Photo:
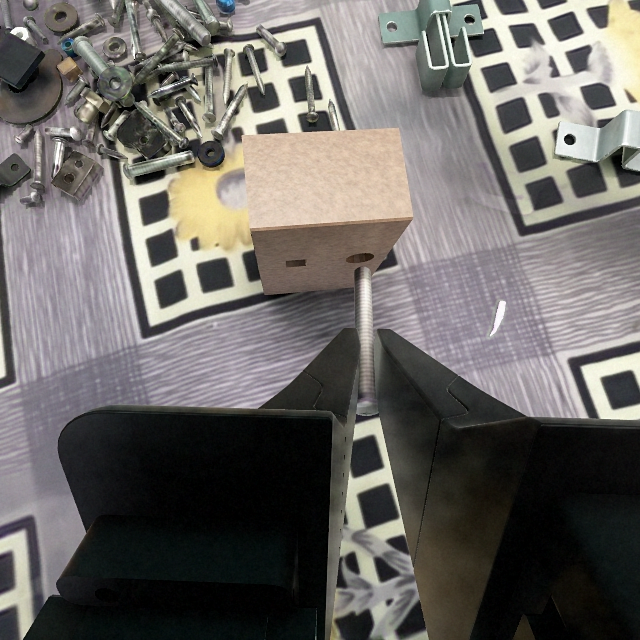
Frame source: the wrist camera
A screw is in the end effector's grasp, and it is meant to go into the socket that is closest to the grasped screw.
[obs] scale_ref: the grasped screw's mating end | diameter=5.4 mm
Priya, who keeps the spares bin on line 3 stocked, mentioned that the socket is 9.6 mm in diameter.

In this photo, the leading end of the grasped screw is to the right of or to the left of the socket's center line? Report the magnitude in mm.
0.2 mm right
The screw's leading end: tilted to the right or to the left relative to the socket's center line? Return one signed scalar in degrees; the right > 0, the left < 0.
5
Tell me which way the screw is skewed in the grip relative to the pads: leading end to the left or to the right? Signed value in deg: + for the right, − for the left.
0
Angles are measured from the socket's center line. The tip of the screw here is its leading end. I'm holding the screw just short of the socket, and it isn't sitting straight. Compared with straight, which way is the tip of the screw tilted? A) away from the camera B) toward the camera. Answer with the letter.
A
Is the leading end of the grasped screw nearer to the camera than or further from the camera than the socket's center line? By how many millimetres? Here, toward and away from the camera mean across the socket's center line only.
0.1 mm further
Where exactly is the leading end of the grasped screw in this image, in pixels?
(362, 270)
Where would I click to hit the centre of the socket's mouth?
(359, 258)
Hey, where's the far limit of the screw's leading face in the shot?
(362, 275)
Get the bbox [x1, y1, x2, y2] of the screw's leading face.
[353, 264, 370, 275]
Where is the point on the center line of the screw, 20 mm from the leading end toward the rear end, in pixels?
(363, 321)
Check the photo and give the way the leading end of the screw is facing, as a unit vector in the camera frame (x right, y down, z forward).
[0.03, -0.85, 0.53]
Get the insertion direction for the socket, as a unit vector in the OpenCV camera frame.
[-0.11, -0.98, 0.17]
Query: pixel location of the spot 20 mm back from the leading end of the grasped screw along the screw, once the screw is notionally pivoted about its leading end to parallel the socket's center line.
(370, 329)
